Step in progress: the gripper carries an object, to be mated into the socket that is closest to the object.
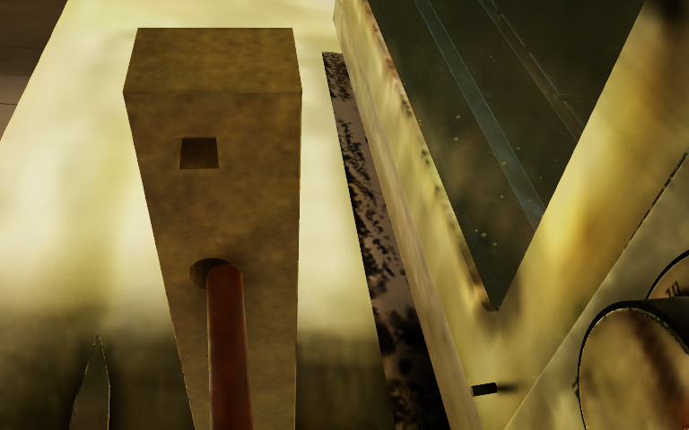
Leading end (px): (224, 272)
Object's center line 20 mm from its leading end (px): (227, 345)
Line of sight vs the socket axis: 49°
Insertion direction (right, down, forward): [-0.14, -0.69, 0.71]
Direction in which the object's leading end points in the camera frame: [-0.16, -0.76, 0.62]
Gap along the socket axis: 3 mm
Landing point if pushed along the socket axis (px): (224, 263)
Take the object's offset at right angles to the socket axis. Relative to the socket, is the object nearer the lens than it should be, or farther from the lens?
Nearer
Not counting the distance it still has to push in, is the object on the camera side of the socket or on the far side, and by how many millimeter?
On the camera side, 4 mm.
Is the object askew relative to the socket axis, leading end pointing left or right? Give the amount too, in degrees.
3° left
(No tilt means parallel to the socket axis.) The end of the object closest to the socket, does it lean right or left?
It leans left.
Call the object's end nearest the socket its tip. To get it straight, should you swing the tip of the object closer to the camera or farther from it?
farther
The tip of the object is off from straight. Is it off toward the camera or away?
toward
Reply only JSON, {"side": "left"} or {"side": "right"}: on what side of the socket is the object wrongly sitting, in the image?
{"side": "right"}
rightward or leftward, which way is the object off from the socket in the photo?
rightward
